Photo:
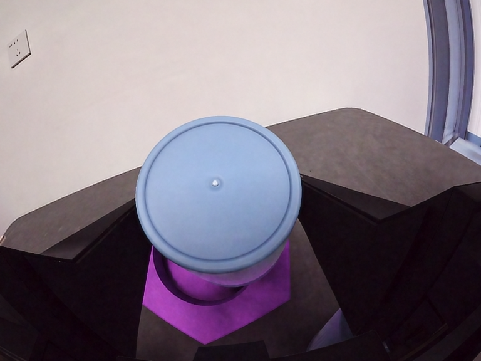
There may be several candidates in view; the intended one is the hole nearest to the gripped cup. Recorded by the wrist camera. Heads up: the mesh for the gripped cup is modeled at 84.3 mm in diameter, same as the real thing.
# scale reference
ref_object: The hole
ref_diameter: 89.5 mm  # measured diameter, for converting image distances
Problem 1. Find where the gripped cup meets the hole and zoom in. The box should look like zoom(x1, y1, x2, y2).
zoom(140, 80, 420, 360)
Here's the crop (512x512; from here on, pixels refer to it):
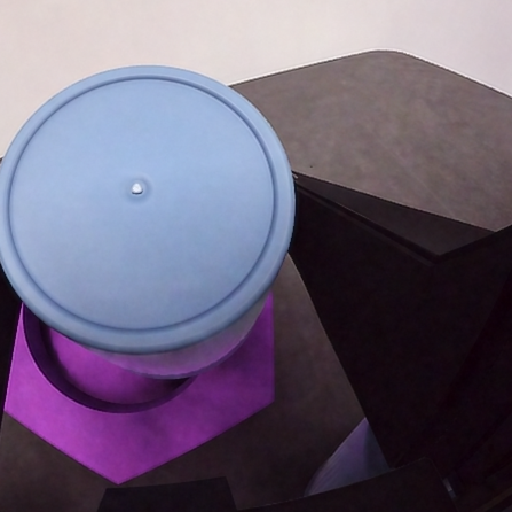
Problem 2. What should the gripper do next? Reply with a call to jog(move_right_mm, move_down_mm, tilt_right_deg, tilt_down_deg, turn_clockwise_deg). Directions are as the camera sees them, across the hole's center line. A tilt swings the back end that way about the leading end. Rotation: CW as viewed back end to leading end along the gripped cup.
jog(-22.5, 15.1, 1, 3, 0)
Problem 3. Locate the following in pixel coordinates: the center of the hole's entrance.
(116, 315)
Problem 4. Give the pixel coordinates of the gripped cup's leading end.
(166, 282)
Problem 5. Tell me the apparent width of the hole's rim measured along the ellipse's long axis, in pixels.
196 px
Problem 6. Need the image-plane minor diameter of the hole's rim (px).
192 px
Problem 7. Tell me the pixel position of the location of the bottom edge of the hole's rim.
(115, 413)
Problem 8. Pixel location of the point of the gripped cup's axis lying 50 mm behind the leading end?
(158, 258)
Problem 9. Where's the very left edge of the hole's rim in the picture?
(22, 309)
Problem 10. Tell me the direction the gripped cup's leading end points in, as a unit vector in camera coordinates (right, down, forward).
[0.01, 0.39, 0.92]
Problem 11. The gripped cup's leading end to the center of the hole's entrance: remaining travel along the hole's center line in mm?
Unclear from nearly end-on: probably 0 to 11 mm. A look from the side would settle it.
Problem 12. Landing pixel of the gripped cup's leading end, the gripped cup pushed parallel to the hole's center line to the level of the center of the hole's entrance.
(167, 283)
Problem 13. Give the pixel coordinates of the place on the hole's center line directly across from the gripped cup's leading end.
(114, 315)
